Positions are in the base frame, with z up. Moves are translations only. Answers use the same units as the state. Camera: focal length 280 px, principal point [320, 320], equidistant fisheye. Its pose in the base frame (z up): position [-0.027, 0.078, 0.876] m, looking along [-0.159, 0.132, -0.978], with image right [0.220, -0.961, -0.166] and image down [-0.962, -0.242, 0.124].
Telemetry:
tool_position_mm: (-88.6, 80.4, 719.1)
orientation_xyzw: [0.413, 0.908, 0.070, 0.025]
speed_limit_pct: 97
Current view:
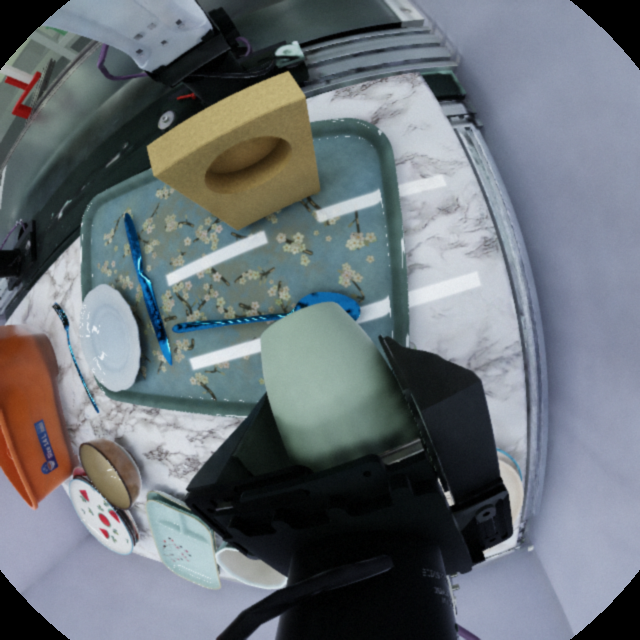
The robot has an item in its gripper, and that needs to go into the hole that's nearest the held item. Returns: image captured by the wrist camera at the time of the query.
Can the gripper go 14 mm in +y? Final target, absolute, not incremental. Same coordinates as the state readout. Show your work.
Now at (-88.6, 80.4, 719.1)
Move by (0.0, 14.0, 0.0)
x: -88.6 + 0.0 = -88.6
y: 80.4 + 14.0 = 94.4
z: 719.1 + 0.0 = 719.1
=> (-88.6, 94.4, 719.1)
